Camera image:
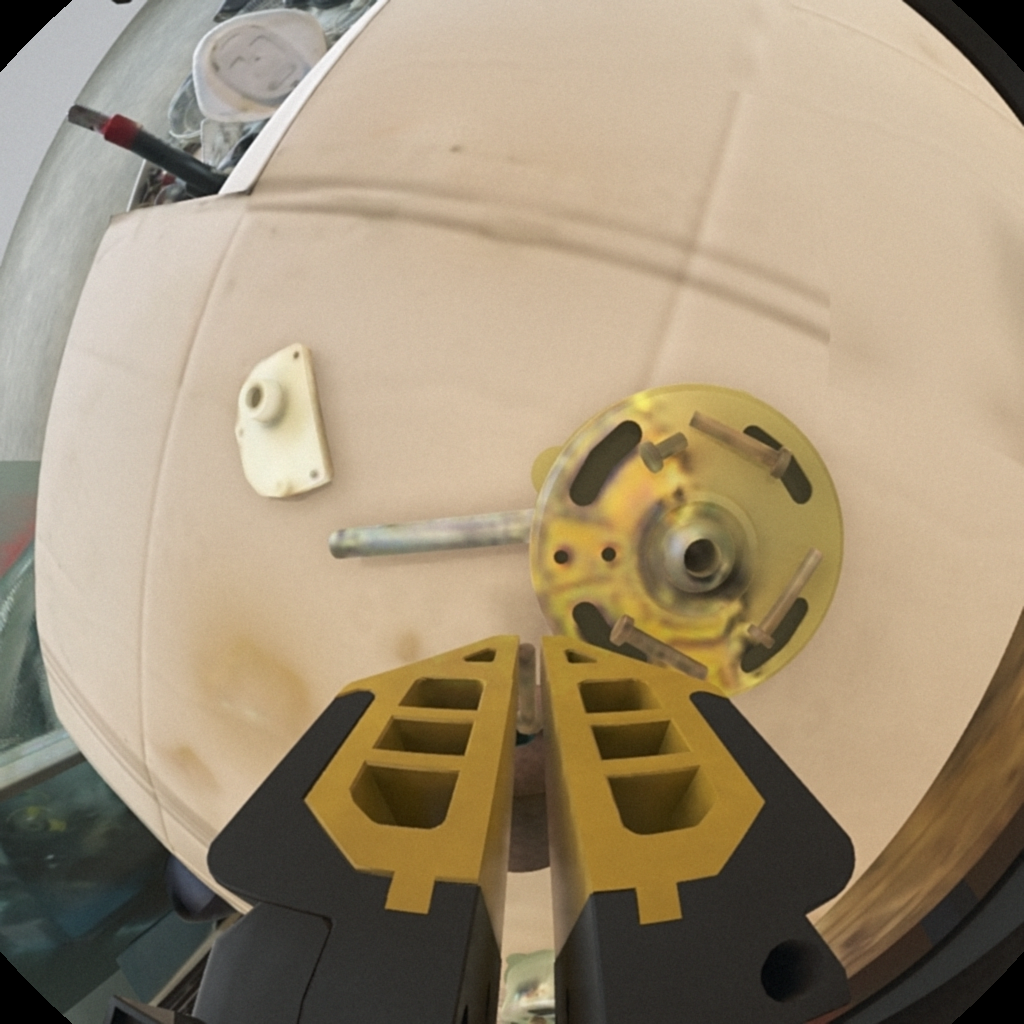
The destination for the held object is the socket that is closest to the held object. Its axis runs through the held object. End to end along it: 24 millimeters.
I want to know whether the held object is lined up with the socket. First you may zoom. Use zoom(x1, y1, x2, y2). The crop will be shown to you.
zoom(430, 590, 620, 780)
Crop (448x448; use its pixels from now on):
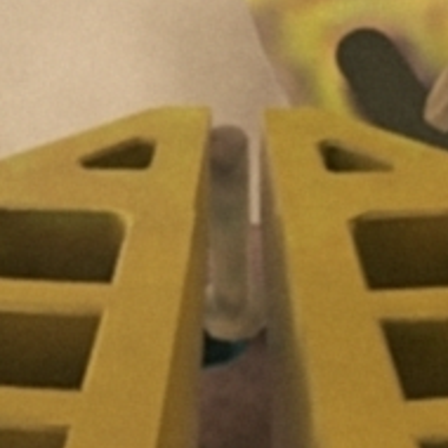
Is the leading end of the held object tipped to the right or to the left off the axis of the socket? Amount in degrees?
1 degree right
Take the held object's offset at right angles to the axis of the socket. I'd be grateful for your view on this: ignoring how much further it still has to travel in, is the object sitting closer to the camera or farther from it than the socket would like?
farther
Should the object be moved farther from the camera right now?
No
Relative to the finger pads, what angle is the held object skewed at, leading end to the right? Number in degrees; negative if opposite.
2
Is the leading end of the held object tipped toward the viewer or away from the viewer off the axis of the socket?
Away
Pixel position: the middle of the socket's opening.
[204, 337]
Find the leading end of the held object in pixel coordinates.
[233, 316]
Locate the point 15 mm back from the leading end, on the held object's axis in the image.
[229, 211]
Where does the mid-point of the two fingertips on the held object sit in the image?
[230, 150]
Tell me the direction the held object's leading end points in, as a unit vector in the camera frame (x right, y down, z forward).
[0.05, 0.91, 0.42]
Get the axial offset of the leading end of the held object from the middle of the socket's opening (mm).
1.1
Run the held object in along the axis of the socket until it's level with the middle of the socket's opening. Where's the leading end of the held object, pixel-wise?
[233, 323]
